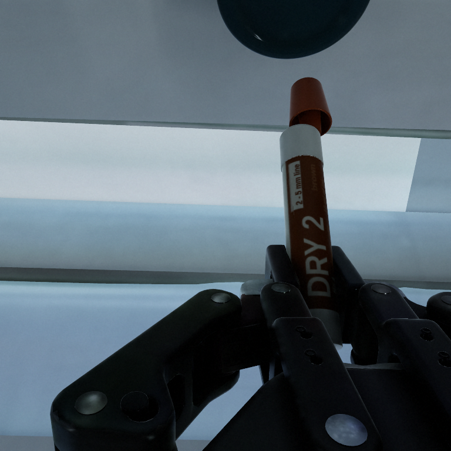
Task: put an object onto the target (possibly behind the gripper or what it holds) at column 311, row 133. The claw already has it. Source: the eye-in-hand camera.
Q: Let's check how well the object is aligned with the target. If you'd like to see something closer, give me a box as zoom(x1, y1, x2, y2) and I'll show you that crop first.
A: zoom(270, 110, 370, 210)
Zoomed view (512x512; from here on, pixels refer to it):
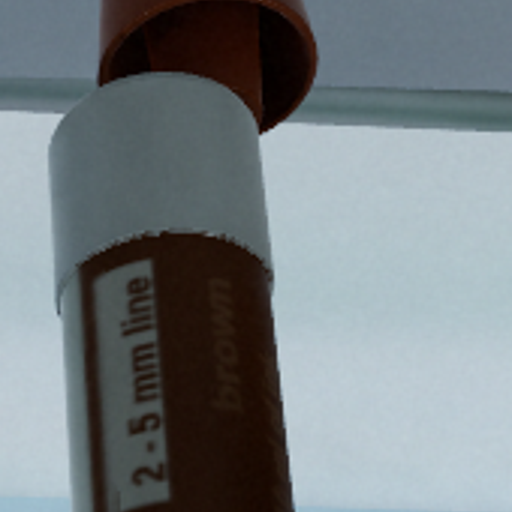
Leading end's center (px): (151, 138)
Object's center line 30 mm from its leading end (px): (177, 433)
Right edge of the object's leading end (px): (257, 122)
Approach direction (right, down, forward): [0.02, -0.85, 0.53]
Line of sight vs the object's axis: 50 deg
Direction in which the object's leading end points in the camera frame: [0.02, -0.88, 0.48]
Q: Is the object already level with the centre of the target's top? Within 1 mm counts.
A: Yes
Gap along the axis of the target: 1.0 mm
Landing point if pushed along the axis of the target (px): (150, 130)
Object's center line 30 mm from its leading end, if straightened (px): (181, 418)
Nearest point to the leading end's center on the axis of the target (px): (214, 130)
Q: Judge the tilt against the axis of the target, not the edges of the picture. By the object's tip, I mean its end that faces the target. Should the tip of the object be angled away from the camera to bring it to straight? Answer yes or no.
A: yes
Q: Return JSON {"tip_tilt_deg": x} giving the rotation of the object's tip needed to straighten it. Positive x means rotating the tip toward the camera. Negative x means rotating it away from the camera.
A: {"tip_tilt_deg": -4}
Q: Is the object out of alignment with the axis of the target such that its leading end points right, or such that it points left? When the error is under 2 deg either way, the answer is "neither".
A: neither
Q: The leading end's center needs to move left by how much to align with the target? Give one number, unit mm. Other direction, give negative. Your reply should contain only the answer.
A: -5.3
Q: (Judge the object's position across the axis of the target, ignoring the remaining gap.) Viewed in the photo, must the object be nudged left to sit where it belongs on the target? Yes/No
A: No
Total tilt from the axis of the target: 4 deg
